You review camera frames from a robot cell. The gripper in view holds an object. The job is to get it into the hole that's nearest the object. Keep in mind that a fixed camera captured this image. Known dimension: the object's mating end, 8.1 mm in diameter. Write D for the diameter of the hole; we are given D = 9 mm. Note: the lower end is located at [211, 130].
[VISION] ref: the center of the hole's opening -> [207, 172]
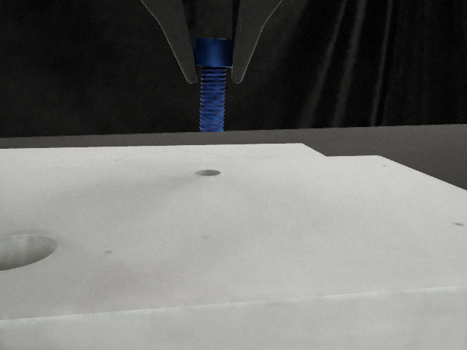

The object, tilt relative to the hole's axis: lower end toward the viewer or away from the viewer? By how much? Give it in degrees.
0.6° away
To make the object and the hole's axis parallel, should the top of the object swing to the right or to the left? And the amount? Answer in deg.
2.6° left
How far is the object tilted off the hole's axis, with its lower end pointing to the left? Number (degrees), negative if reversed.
+2.6
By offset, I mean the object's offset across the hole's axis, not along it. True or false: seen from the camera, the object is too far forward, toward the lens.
True
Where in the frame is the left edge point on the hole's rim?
[194, 172]
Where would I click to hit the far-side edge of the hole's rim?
[207, 169]
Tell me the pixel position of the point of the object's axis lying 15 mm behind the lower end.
[213, 83]
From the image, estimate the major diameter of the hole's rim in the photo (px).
26
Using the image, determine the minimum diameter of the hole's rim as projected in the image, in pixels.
6
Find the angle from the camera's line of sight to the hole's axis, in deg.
76.4
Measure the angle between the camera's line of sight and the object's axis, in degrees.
81.6
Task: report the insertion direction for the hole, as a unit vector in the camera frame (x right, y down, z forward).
[-0.01, 0.97, 0.24]
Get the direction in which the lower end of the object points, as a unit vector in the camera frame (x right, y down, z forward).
[-0.05, 0.97, 0.25]
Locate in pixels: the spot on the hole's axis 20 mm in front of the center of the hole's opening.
[207, 114]
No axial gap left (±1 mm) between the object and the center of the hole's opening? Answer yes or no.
No
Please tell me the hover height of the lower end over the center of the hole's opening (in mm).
15
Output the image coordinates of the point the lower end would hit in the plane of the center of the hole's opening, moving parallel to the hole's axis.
[211, 175]
